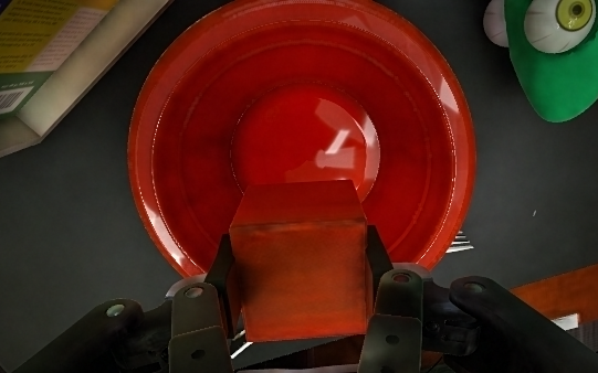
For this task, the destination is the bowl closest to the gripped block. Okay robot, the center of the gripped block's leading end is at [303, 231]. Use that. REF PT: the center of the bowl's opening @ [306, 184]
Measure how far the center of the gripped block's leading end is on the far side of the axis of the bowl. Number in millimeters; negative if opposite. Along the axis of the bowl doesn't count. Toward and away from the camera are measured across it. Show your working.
Leading end at [303, 231], bowl at [306, 184]
Gap along the axis ≈ 26.9 mm
Pushed straight in, it lands at [303, 208]
Its miss has a component of 24.3 px farther from the camera
Scale that way ≈ 1.83 px/mm
Offset = 24.3 / 1.83 = 13.3 mm
Final answer: 13.3
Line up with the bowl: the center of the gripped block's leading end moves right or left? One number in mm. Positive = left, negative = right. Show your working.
Leading end at [303, 231], bowl at [306, 184]
Gap along the axis ≈ 26.9 mm
Pushed straight in, it lands at [303, 208]
Its miss has a component of 3.8 px left
Scale that way ≈ 1.96 px/mm
Offset = 3.8 / 1.96 = 1.9 mm
Final answer: -1.9
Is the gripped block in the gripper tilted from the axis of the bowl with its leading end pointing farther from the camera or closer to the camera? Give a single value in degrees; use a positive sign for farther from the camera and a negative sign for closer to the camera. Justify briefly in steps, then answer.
Leading end at [303, 231]
30 mm back along its center line: [303, 263]
If it were straight, that would be at [304, 264]
The difference has a component of 1.2 px closer to the camera
At about 2.24 px/mm, that's 1.2 / 2.24 = 0.5 mm
Its rear end leans asin(0.5 / 30) = 1° that way, so its leading end points farther from the camera
Final answer: 1
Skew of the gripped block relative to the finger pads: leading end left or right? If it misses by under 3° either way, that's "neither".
neither
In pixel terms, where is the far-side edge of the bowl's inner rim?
[309, 305]
